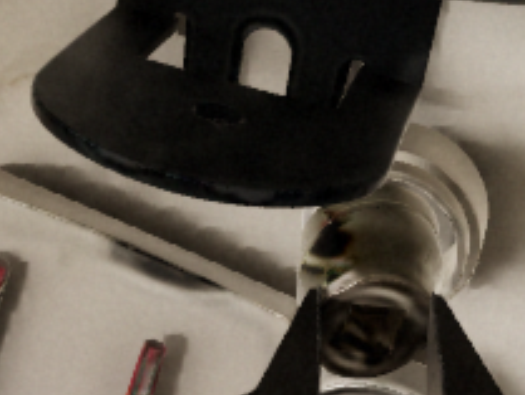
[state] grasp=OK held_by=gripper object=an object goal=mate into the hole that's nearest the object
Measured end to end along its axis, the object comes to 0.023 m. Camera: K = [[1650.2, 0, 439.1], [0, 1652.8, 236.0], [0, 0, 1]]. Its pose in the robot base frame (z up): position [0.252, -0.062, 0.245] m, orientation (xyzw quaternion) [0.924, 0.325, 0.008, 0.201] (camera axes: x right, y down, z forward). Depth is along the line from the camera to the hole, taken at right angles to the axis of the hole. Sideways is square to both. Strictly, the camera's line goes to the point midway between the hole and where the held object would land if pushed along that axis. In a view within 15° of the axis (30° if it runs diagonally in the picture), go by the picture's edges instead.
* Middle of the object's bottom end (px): [369, 239]
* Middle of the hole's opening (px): [387, 243]
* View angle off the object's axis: 34 degrees
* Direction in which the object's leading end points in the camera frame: [-0.05, -0.56, 0.83]
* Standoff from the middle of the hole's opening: 15.3 mm
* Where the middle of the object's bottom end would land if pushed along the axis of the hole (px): [385, 200]
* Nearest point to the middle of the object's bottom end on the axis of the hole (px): [372, 285]

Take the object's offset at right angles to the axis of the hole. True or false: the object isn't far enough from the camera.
True

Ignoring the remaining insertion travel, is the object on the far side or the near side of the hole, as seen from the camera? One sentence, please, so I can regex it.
It is on the near side.

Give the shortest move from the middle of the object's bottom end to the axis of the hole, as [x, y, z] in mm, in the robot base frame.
[4.4, -5.3, 0.0]

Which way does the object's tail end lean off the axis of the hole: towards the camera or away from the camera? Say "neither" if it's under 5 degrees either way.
Away

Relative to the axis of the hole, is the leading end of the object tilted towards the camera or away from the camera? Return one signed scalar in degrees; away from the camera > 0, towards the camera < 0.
-8

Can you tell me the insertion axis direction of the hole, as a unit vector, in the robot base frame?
[0.00, 0.00, -1.00]

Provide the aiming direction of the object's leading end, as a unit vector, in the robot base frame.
[-0.25, 0.07, -0.97]

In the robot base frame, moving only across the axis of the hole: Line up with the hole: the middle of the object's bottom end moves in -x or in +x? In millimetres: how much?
+x, 4.4 mm

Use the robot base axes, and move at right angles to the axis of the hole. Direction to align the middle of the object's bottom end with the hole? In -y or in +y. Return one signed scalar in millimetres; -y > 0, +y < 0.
5.3

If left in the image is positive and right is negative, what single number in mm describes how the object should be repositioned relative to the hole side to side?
-2.7 mm

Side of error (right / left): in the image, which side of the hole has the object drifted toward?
Left

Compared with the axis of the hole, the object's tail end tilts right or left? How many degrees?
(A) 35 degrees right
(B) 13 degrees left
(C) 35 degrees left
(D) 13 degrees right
D

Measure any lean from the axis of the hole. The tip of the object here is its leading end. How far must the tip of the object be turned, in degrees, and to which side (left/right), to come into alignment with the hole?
13 degrees, right
